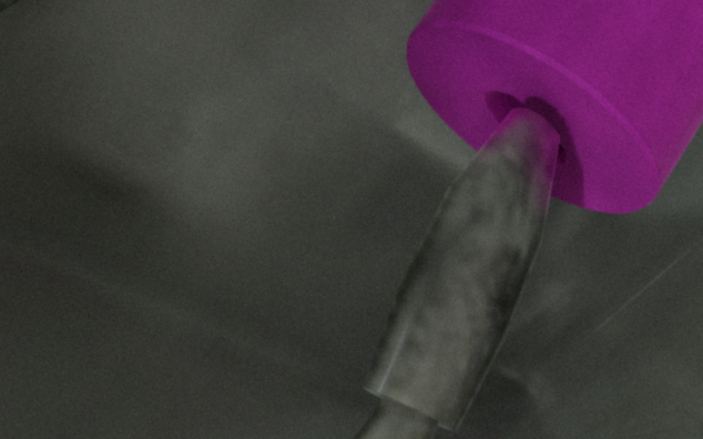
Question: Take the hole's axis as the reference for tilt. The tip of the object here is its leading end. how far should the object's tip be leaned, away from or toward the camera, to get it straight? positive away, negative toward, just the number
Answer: -3°
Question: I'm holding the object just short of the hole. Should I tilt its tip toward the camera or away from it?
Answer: Toward the camera.
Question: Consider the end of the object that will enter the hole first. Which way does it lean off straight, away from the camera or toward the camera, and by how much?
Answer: Away from the camera, 3°
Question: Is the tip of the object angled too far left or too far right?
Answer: Too far left
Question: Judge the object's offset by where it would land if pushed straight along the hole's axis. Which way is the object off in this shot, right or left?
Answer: It's off to the right.
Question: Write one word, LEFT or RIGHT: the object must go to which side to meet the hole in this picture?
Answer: LEFT
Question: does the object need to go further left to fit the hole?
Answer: yes
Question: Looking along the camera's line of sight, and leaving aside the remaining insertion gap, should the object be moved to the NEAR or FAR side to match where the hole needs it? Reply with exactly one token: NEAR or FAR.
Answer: FAR
